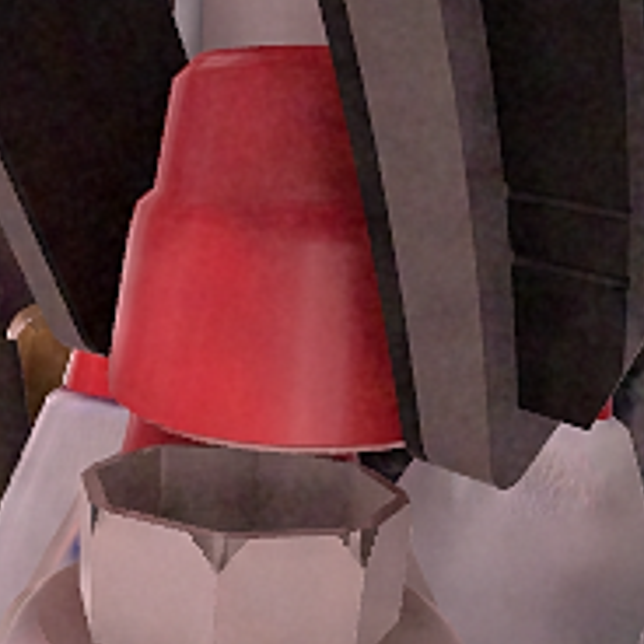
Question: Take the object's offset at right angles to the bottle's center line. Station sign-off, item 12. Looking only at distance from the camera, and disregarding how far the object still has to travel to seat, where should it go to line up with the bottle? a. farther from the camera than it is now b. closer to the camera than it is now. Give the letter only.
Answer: b

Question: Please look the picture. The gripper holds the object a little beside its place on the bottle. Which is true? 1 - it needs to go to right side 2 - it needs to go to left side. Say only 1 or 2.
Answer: 2

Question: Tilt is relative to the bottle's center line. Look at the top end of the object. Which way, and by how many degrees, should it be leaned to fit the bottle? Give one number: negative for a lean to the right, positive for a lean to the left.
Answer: -4°

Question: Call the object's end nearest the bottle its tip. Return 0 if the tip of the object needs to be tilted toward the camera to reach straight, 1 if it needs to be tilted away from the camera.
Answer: 0
